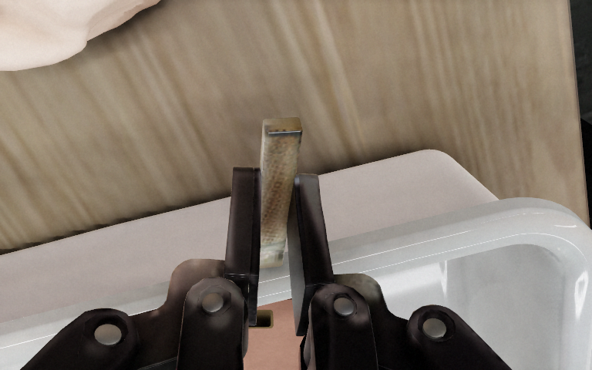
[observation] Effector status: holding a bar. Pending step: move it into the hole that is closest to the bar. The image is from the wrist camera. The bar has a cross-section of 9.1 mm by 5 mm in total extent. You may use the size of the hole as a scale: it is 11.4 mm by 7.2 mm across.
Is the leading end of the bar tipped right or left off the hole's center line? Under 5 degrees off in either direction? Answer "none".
none
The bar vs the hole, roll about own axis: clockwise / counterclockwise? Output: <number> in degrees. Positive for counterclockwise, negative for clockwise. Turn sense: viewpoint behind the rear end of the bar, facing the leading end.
7
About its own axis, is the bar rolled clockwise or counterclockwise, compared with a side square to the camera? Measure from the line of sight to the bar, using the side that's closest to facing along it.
counterclockwise
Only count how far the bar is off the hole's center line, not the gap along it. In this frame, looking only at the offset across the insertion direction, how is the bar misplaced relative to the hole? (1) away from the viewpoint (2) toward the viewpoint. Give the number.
2
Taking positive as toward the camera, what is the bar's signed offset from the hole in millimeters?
+9 mm
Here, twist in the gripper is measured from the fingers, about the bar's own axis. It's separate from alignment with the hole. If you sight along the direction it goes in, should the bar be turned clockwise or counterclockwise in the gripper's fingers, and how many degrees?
Clockwise, 9 degrees
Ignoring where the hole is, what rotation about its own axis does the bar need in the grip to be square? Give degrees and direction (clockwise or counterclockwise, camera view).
9° clockwise
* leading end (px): (267, 261)
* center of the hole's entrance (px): (257, 319)
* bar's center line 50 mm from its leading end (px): (279, 153)
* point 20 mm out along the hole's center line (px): (259, 296)
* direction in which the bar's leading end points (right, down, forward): [-0.10, 0.65, 0.75]
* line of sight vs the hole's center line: 25 degrees
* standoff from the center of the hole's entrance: 61 mm
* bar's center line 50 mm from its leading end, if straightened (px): (280, 156)
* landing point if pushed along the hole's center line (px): (258, 339)
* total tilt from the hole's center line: 1 degree
